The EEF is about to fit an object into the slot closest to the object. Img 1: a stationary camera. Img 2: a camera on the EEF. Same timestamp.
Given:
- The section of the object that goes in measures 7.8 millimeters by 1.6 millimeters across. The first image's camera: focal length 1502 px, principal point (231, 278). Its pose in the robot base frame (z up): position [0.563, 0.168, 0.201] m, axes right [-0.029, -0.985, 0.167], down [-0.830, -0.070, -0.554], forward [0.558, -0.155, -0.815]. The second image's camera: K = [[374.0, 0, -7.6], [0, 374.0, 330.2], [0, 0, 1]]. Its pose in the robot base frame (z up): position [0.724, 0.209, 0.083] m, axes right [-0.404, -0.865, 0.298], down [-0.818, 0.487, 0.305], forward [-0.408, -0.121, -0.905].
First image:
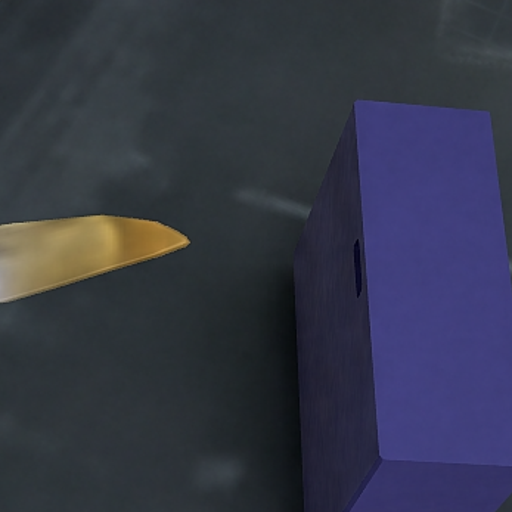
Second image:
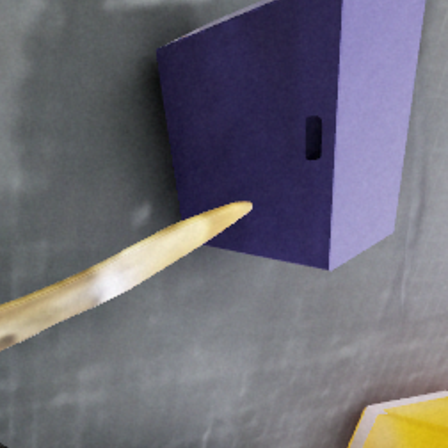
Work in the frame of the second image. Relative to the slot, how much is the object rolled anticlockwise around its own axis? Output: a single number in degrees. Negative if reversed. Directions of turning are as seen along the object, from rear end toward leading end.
-23

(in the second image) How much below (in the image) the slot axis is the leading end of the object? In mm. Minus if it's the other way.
6.0

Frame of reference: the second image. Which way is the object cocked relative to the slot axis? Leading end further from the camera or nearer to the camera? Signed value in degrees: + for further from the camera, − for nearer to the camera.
-10

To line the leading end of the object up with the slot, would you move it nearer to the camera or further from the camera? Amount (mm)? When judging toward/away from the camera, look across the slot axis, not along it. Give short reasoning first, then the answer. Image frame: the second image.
The second image: leading end at (253, 204), slot at (313, 138)
The first image: leading end at (190, 239), slot at (357, 267)
Let g be the gap along the axis, d the offset away from the second image's camera, and s the offset downward in the second image
s ≈ 6.0 mm
In the second image it looks 12.1 mm out along the axis: 0.62 g + 0.79 d - 0.03 s = 12.1
In the first image it looks 25.0 mm out along the axis: 0.97 g + 0.12 d - 0.2 s = 25.0
Solving: g = 27.8 mm, d = -6.3 mm
=> 6.3 mm further
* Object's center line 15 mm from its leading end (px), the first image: (88, 246)
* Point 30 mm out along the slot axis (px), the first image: (167, 253)
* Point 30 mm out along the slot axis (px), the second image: (210, 196)
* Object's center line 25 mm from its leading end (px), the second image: (143, 261)
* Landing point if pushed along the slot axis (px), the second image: (354, 146)
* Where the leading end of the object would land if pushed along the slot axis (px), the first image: (371, 253)

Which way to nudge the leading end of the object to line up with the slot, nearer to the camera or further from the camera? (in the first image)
Further

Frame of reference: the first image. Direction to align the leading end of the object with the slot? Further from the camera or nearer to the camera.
Further
